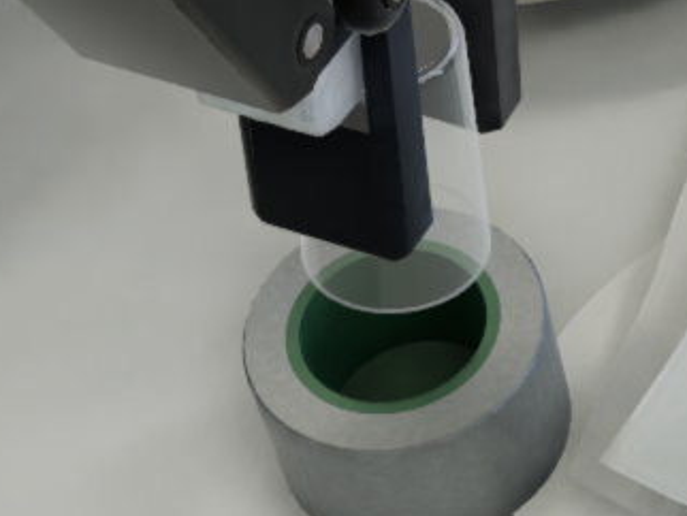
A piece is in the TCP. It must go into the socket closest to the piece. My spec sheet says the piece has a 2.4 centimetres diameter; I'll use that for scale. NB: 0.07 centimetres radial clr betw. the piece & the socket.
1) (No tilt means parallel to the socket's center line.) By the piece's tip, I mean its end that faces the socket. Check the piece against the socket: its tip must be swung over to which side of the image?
Right
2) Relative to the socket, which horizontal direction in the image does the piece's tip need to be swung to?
Right
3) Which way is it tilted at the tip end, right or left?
left
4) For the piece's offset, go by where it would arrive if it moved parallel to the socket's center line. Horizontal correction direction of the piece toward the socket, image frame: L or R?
L
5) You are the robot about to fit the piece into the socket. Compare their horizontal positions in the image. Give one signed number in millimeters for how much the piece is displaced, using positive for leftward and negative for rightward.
-3.4 mm
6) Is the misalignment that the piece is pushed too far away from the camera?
No
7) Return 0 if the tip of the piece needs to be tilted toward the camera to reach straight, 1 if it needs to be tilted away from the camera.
1
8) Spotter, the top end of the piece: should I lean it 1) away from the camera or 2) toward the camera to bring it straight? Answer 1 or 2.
2
